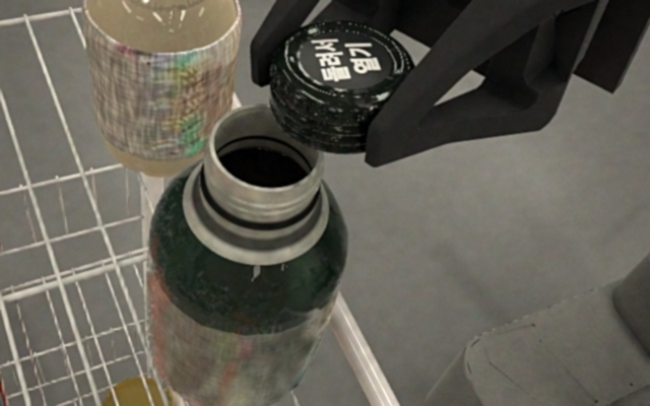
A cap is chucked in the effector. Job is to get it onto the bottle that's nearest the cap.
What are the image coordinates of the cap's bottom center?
(338, 106)

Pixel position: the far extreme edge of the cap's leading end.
(347, 64)

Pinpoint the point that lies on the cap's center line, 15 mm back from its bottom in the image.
(345, 62)

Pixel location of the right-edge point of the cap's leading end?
(407, 118)

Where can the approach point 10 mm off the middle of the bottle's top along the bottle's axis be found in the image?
(272, 121)

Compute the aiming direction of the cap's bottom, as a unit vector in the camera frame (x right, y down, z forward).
[-0.09, 0.66, 0.74]

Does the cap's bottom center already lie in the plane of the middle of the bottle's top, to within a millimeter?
No

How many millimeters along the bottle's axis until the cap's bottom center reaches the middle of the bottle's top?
12.2 mm

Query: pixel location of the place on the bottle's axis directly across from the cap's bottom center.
(273, 115)

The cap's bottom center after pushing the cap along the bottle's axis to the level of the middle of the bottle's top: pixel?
(330, 136)

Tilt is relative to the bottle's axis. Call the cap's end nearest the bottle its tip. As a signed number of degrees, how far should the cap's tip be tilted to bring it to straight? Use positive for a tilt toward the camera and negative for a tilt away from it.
-4°

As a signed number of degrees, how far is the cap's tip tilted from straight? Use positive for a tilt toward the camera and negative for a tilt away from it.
+4°

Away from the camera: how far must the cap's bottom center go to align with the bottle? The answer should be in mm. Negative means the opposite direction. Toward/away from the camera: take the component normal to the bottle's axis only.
-9.2

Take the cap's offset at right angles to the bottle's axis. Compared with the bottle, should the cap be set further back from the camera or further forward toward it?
Further forward

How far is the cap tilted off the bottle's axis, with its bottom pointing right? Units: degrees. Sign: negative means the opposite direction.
+6

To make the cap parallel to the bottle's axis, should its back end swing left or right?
Right

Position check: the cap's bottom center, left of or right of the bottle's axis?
Right

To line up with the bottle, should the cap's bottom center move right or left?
Left
